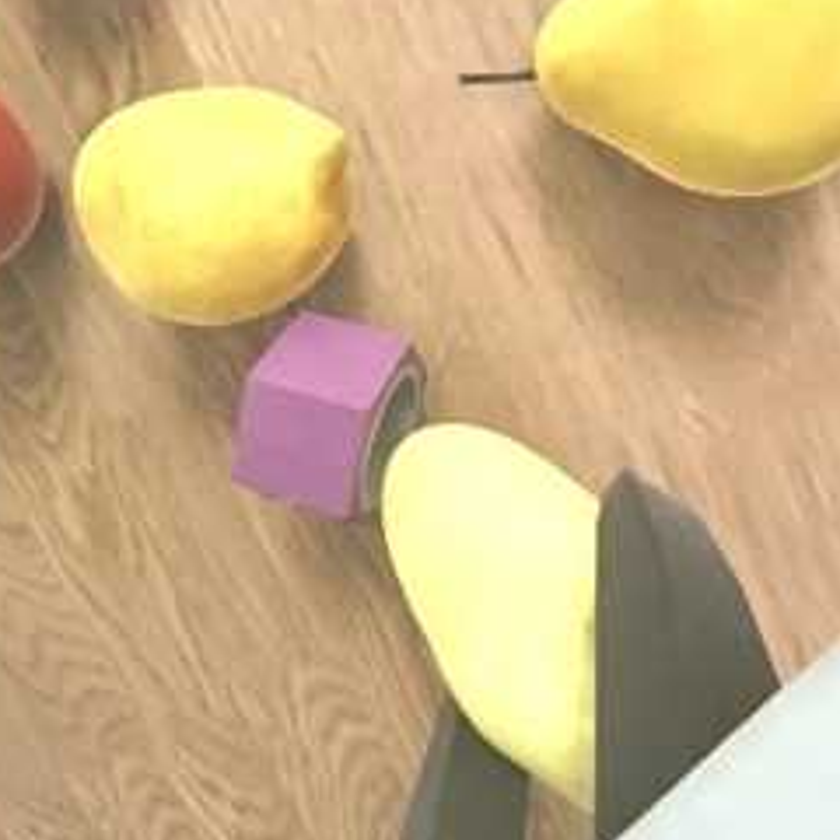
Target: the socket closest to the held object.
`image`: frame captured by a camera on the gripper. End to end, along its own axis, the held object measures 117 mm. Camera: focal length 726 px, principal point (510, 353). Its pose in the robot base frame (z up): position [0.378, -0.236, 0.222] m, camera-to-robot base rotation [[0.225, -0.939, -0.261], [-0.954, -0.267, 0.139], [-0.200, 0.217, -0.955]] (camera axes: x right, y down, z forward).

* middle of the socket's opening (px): (392, 437)
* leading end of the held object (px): (408, 442)
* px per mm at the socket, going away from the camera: 0.9
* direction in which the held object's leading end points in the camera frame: [-0.65, -0.65, 0.39]
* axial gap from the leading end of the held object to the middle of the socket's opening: 6 mm
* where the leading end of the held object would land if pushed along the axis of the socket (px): (388, 436)
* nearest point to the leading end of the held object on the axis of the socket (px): (411, 443)

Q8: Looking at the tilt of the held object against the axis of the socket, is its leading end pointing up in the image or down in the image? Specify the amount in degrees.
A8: up, 30°

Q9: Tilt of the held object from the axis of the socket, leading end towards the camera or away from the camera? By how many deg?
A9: away, 13°

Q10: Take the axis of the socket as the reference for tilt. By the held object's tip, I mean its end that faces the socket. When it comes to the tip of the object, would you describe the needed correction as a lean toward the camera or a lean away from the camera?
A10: Toward

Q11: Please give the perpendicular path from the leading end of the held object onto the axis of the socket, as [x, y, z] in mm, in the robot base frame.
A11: [-1.5, 0.0, -3.7]

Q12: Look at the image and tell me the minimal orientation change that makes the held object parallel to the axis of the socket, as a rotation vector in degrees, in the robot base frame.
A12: [23, 0, 23]

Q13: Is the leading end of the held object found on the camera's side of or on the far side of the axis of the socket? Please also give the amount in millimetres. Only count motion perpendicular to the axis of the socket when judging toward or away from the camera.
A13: Hard to tell from this view: probably between 14 mm to the camera's side and 2 mm to the far side. A closer look or another angle would help.

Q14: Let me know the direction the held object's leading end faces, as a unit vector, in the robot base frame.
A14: [0.37, 0.85, -0.38]
